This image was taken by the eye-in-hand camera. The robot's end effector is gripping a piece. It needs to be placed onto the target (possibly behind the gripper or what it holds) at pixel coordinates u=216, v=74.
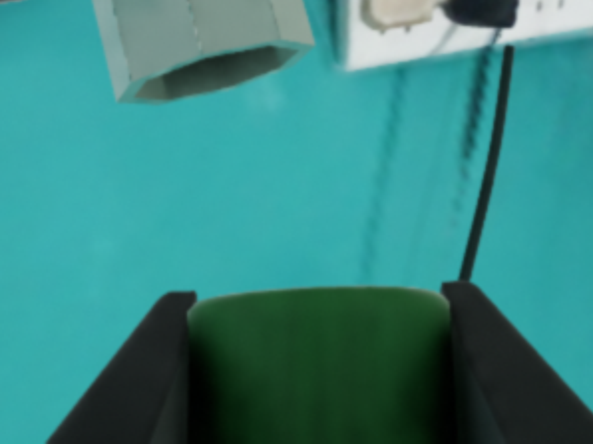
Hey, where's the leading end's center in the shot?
(317,297)
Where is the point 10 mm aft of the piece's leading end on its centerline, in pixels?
(321,420)
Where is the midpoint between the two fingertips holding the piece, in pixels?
(319,338)
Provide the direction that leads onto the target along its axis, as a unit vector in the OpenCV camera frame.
[-0.28, -0.93, 0.25]
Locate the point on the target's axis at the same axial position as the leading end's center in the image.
(277,308)
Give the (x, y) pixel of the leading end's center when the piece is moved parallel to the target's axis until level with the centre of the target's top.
(256,69)
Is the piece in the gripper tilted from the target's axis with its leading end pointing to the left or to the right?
Right
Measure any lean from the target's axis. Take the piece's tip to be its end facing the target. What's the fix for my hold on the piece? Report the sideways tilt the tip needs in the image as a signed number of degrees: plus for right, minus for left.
-14°
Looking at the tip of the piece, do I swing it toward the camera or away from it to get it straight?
Toward
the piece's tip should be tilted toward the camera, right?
yes
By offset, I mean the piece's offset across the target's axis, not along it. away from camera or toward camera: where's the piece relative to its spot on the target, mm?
away from camera, 3 mm
